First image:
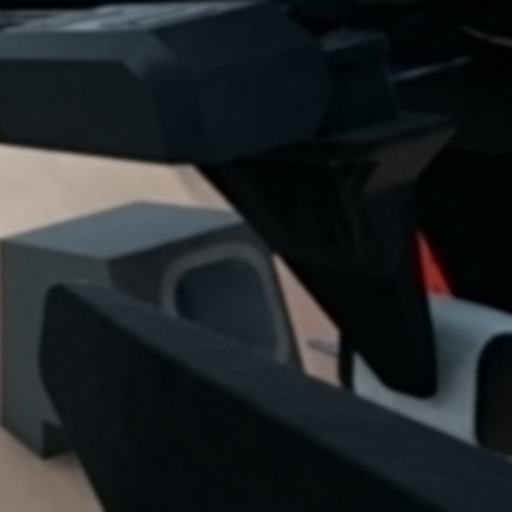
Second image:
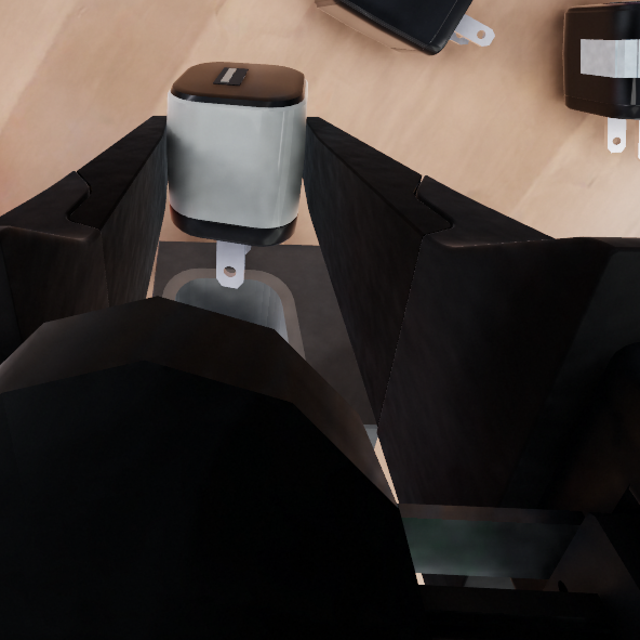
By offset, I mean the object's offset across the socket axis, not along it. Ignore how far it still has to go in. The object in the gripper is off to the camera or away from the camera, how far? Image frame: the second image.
To the camera, 5.5 mm.
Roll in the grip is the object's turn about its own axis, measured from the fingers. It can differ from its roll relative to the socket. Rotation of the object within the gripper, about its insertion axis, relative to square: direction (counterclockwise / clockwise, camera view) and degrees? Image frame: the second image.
clockwise, 13°
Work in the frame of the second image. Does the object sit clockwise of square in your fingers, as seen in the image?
Yes
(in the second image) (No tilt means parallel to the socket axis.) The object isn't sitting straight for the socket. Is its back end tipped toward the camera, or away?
Away
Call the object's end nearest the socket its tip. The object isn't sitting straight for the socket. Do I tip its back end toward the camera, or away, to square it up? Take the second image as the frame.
Toward
